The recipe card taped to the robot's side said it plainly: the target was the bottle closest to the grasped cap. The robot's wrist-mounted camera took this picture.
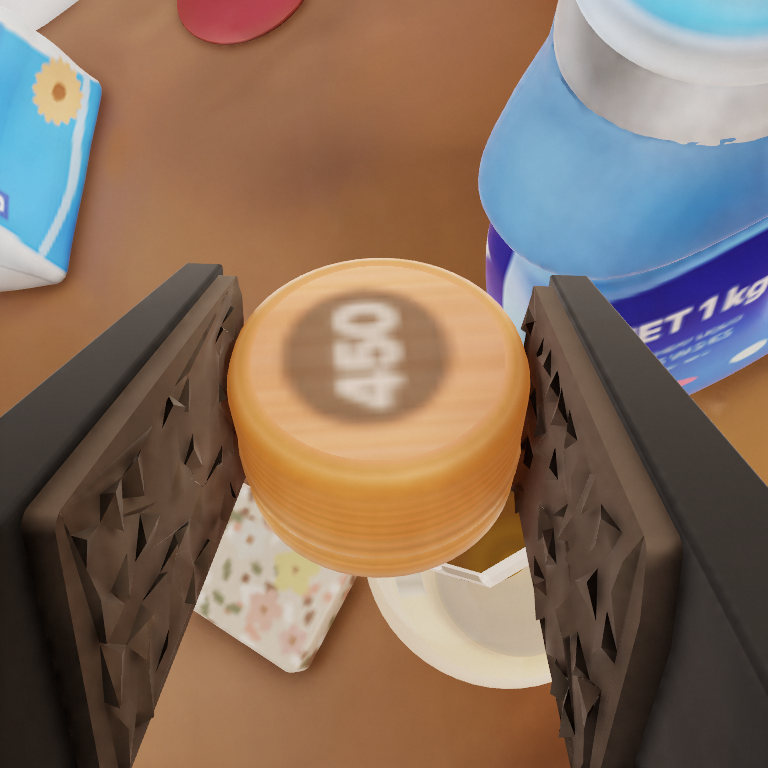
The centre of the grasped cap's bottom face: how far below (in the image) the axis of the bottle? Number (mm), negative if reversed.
0.3
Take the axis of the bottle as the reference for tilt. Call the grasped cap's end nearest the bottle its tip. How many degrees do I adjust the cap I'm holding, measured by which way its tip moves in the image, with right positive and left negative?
11°
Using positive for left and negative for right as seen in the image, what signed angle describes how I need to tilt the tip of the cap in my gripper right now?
-11°
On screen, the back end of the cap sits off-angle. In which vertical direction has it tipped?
Up
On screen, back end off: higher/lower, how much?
Higher, 19°
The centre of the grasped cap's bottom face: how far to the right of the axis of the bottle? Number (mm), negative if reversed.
-6.6
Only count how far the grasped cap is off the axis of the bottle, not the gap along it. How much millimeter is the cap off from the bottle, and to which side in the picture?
6.6 mm to the left
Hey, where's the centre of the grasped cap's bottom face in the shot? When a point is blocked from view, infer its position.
(381, 454)
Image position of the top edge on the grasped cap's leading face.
(381, 354)
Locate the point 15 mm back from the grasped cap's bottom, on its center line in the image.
(378, 376)
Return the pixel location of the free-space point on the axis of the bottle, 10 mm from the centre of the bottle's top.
(463, 490)
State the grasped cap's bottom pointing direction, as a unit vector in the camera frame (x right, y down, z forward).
[0.01, 0.62, 0.79]
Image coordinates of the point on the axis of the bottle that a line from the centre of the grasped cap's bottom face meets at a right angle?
(435, 448)
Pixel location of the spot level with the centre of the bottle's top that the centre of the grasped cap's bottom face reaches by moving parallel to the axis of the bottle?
(431, 504)
